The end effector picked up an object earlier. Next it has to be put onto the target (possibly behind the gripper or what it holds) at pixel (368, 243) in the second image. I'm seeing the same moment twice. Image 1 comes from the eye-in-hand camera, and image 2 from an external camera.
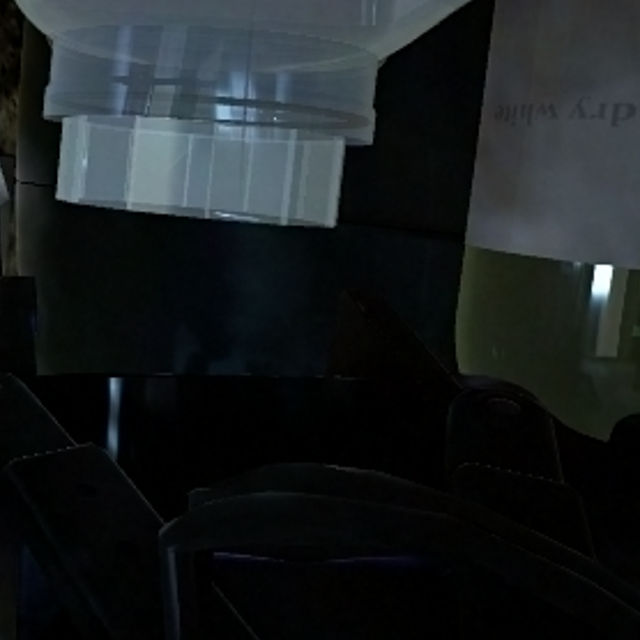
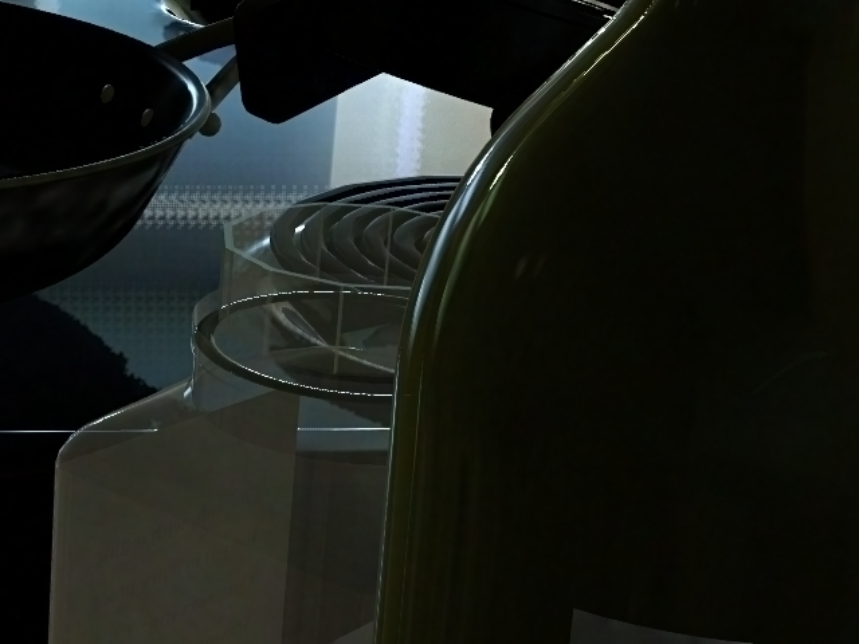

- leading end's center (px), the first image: (199, 377)
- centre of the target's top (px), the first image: (193, 211)
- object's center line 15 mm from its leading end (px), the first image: (201, 472)
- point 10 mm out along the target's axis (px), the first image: (188, 267)
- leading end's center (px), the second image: (446, 79)
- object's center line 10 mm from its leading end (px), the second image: (465, 21)
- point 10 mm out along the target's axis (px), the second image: (373, 185)
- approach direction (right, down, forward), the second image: [-0.09, 0.95, 0.31]
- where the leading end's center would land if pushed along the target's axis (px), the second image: (432, 233)
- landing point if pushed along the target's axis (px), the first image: (216, 216)
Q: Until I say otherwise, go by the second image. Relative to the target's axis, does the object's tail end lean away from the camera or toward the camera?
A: away
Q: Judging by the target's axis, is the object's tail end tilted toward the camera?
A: no
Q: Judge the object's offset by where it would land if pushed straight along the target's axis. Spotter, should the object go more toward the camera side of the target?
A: Yes
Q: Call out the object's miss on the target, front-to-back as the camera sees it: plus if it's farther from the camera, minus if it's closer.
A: +9.5 mm
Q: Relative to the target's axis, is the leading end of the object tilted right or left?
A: left
